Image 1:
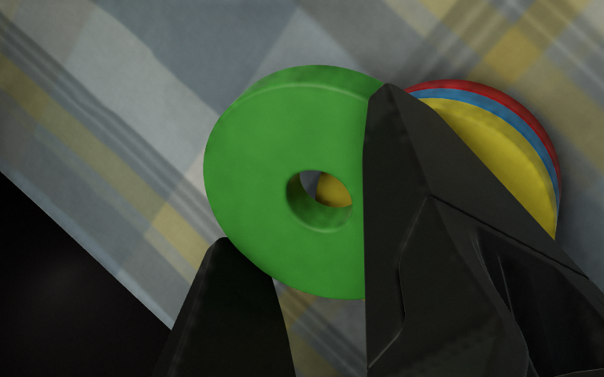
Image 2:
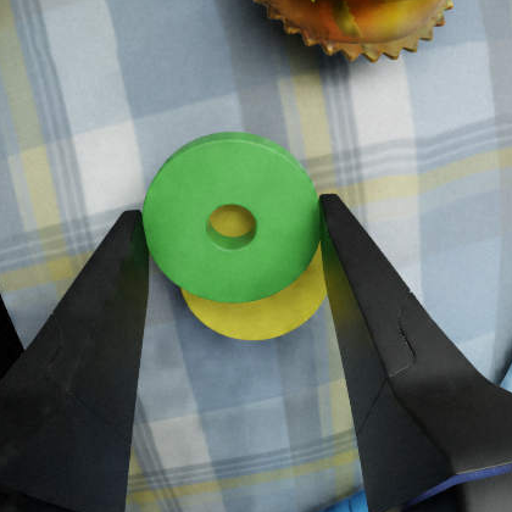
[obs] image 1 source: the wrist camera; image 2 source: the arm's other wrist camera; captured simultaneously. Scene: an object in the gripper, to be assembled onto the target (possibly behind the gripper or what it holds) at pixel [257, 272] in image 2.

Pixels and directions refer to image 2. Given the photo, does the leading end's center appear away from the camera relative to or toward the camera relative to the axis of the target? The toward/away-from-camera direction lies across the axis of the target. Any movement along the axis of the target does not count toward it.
Toward

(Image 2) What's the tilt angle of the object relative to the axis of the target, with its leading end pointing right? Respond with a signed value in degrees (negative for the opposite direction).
+8

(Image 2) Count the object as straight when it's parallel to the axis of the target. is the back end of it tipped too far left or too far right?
left

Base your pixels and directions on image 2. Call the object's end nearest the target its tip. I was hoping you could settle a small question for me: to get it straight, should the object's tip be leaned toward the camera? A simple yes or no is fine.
No

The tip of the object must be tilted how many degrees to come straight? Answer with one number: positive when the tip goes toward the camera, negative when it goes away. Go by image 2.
-7°
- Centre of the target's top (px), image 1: (426, 225)
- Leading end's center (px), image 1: (331, 178)
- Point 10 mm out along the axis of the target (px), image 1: (413, 249)
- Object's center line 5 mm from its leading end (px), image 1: (323, 192)
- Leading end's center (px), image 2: (232, 215)
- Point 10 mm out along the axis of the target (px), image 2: (261, 285)
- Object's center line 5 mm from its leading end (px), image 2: (231, 223)
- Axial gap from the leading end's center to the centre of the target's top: 4.6 mm
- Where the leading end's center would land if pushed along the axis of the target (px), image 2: (231, 211)
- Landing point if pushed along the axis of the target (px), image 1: (340, 169)

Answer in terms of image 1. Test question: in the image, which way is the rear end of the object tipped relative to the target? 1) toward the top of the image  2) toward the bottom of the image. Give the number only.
2

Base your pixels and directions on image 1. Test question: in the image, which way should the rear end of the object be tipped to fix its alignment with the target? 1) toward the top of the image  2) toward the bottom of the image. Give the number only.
1
